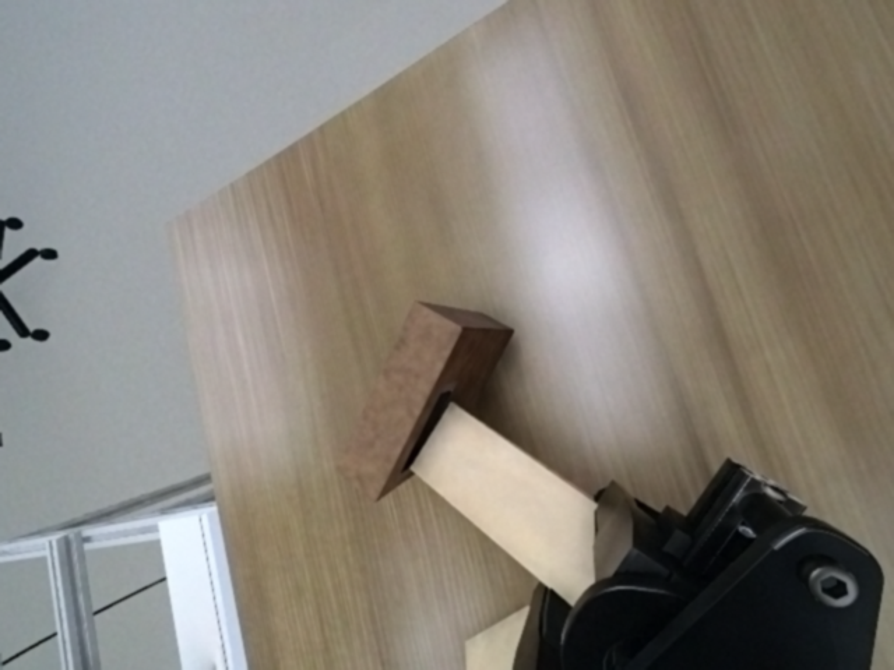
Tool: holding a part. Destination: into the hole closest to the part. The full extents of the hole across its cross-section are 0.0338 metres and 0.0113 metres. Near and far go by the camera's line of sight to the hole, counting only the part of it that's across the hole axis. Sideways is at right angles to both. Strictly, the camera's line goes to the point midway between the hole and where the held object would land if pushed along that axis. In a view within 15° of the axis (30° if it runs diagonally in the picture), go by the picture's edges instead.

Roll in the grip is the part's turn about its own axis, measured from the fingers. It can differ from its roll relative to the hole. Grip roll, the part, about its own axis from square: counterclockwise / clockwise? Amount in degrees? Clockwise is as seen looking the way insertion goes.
clockwise, 16.0°

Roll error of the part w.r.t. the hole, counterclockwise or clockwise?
clockwise

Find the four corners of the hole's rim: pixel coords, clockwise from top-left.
(440, 393), (453, 389), (414, 464), (399, 474)

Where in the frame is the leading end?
(430, 433)

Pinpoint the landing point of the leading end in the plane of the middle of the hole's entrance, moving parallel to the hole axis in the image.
(429, 433)

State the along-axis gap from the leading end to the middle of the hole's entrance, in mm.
0.6 mm

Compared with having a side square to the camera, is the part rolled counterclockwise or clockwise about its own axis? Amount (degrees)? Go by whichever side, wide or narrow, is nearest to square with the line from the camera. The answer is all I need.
counterclockwise, 9.7°

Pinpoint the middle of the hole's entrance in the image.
(426, 431)

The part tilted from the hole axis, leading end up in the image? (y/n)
yes

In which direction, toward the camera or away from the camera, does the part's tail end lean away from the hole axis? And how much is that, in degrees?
toward, 2.6°

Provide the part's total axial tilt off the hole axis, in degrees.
3.1°
